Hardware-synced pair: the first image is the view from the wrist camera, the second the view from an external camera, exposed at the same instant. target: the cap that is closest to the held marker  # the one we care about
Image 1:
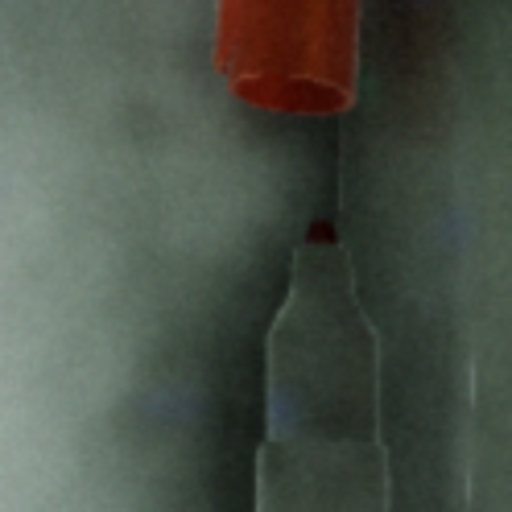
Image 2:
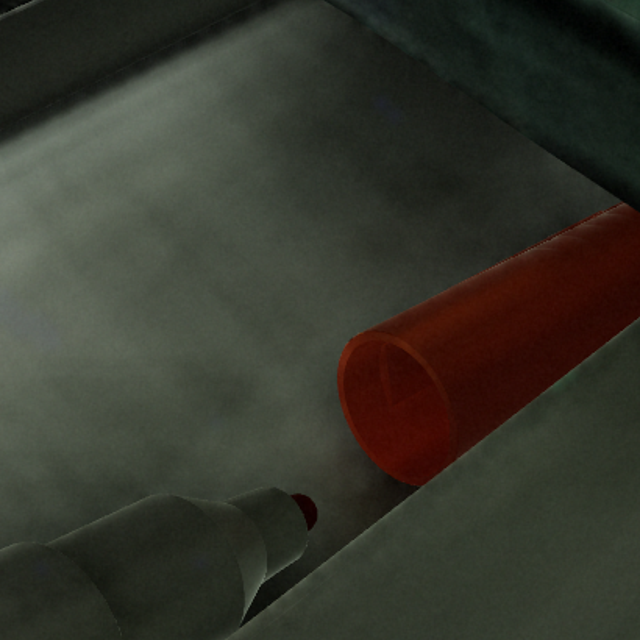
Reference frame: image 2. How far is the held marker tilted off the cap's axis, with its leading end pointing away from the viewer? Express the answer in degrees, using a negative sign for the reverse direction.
8

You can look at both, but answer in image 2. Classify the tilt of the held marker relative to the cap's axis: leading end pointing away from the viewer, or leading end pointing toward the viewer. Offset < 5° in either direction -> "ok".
away

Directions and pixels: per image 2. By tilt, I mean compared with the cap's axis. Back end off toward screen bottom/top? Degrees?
Toward screen top, 2°

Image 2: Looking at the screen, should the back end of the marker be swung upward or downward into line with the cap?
downward

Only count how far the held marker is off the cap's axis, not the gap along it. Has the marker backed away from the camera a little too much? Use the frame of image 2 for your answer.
No

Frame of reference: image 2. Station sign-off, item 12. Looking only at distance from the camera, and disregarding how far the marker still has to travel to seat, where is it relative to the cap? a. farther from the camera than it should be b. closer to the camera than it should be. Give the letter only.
b

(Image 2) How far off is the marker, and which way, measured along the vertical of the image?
4.0 mm toward the bottom
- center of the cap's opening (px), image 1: (291, 94)
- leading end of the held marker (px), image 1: (321, 221)
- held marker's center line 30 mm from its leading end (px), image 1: (323, 448)
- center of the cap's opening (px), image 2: (395, 409)
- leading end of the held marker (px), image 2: (309, 507)
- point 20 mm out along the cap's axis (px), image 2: (240, 494)
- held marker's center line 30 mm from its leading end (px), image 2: (57, 634)
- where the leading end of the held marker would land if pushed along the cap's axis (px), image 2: (436, 435)
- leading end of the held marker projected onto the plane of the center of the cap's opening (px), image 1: (330, 103)
